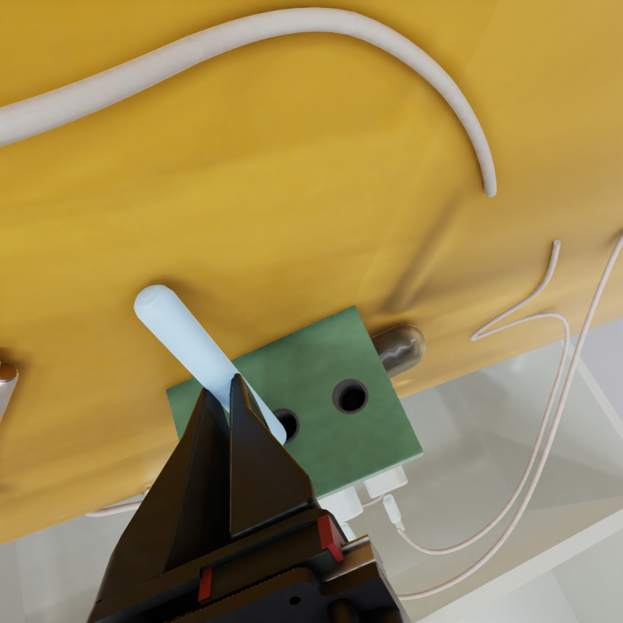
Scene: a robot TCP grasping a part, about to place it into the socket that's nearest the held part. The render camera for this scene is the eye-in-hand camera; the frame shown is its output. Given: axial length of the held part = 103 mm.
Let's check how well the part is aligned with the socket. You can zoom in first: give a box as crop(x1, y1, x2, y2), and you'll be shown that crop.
crop(240, 400, 340, 500)
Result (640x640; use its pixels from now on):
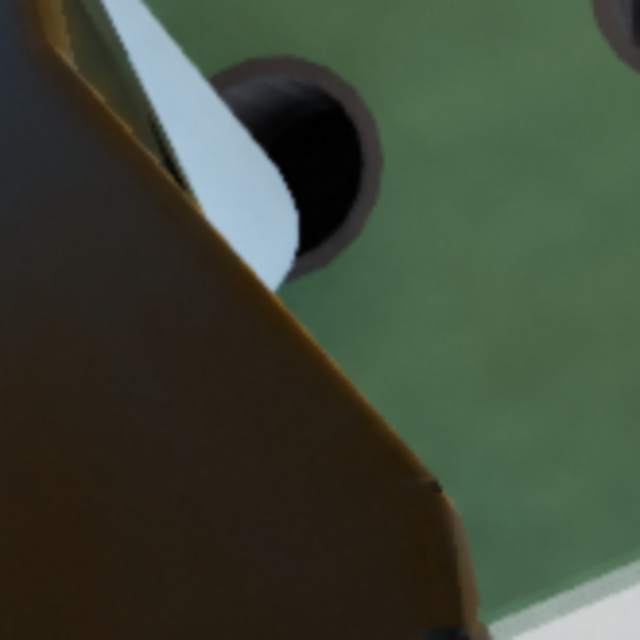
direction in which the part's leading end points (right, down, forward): [0.33, 0.63, 0.71]
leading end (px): (225, 253)

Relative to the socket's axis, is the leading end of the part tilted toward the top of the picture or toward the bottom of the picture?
down

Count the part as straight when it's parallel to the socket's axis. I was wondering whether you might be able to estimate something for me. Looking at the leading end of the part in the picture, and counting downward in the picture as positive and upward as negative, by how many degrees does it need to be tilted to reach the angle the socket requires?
-16.9°
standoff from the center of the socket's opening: 5 mm

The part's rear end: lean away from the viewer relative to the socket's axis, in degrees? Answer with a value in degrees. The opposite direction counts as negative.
15.1

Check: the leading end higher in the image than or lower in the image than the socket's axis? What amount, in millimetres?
lower, 7 mm
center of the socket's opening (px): (270, 168)
